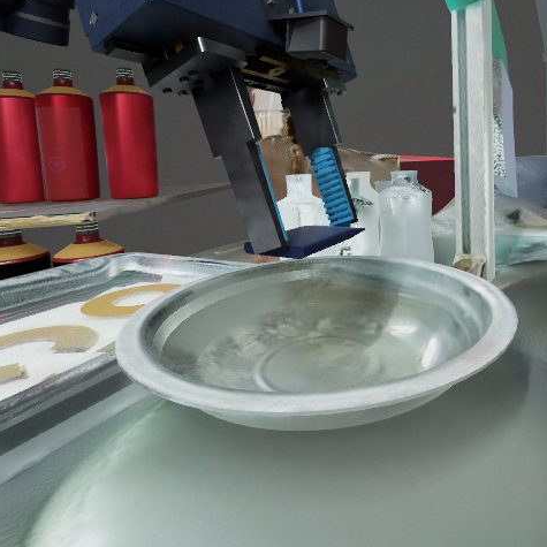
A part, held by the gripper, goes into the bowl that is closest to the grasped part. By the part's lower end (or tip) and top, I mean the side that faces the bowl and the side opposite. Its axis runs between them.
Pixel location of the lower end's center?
[307, 243]

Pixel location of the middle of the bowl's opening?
[327, 300]

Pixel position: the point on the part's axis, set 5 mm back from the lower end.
[306, 234]

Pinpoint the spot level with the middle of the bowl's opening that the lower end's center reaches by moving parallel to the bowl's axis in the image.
[310, 308]

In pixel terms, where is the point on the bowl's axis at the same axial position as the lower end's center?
[324, 239]

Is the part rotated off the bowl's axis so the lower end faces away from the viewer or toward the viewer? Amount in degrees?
away, 1°

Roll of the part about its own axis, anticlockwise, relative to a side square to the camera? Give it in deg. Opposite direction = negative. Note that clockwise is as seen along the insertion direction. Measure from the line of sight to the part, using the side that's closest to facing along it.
-35

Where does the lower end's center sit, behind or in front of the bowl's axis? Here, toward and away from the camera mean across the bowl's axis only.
in front

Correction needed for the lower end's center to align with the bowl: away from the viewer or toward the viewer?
away
